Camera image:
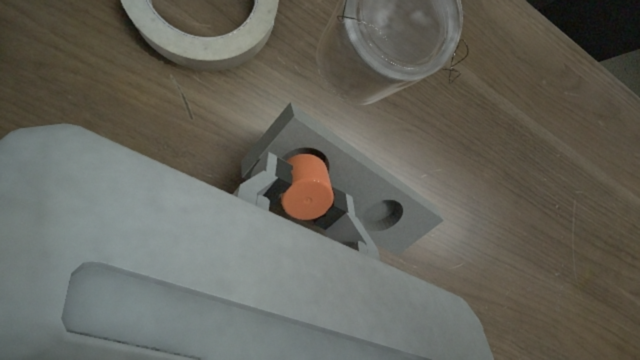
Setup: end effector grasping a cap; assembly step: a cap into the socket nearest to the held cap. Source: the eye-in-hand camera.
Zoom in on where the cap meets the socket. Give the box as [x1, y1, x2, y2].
[230, 130, 340, 240]
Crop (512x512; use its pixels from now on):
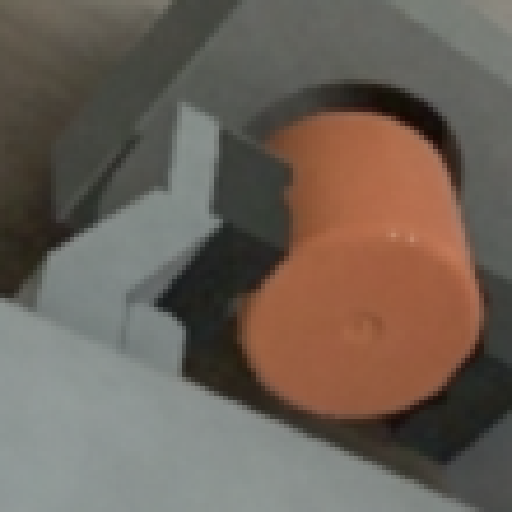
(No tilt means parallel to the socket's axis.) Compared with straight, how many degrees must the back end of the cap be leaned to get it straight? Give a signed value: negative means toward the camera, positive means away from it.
+4.9°
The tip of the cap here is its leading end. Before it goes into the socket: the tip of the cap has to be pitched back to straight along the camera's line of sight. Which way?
Toward the lens
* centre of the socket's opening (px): (341, 187)
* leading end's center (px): (343, 206)
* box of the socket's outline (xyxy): [215, 81, 462, 282]
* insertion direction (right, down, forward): [-0.19, -0.62, 0.76]
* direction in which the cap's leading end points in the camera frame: [-0.13, -0.57, 0.81]
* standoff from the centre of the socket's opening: 4.1 mm
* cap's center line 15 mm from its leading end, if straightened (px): (364, 286)
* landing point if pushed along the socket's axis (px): (338, 185)
